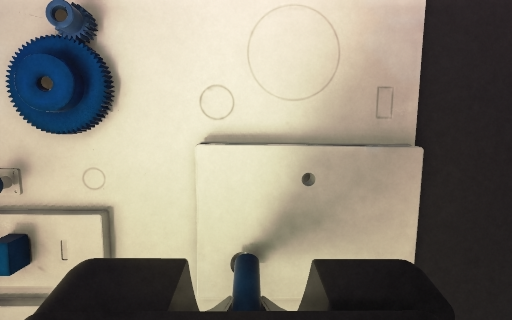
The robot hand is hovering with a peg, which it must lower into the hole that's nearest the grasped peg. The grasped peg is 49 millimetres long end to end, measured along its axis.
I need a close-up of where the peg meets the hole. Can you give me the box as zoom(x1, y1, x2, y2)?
zoom(150, 200, 270, 320)
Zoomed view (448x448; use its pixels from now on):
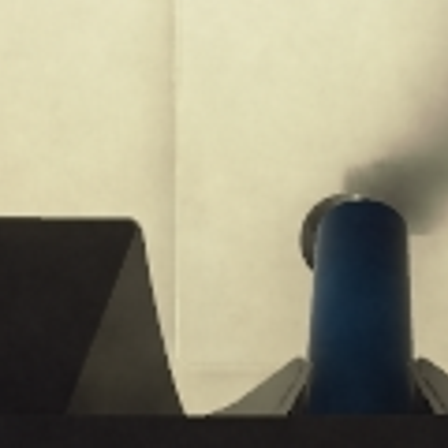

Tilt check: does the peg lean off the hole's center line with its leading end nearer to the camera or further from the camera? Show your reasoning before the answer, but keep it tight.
Leading end at (362, 233)
30 mm back along its center line: (360, 376)
If it were straight, that would be at (363, 334)
The difference has a component of 45.5 px further from the camera
At about 6.47 px/mm, that's 45.5 / 6.47 = 7.0 mm
Its tail end leans asin(7.0 / 30) = 13° that way, so its leading end points nearer to the camera
Answer: nearer

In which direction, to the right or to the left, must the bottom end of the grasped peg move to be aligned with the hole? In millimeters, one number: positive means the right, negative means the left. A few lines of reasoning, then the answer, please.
Leading end at (362, 233), hole at (342, 239)
Gap along the axis ≈ 5.3 mm
Pushed straight in, it lands at (362, 219)
Its miss has a component of 19.5 px to the right
Scale that way ≈ 5.53 px/mm
Offset = 19.5 / 5.53 = 3.5 mm
Answer: -3.5

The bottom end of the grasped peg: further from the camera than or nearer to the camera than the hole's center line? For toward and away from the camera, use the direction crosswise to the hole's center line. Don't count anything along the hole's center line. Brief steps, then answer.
Leading end at (362, 233), hole at (342, 239)
Gap along the axis ≈ 5.3 mm
Pushed straight in, it lands at (362, 219)
Its miss has a component of 20.3 px nearer to the camera
Scale that way ≈ 5.28 px/mm
Offset = 20.3 / 5.28 = 3.8 mm
Answer: nearer
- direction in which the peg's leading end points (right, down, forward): [-0.02, -0.33, 0.94]
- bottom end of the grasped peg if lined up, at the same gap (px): (342, 254)
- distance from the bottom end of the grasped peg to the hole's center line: 5.2 mm
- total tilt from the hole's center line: 14 degrees
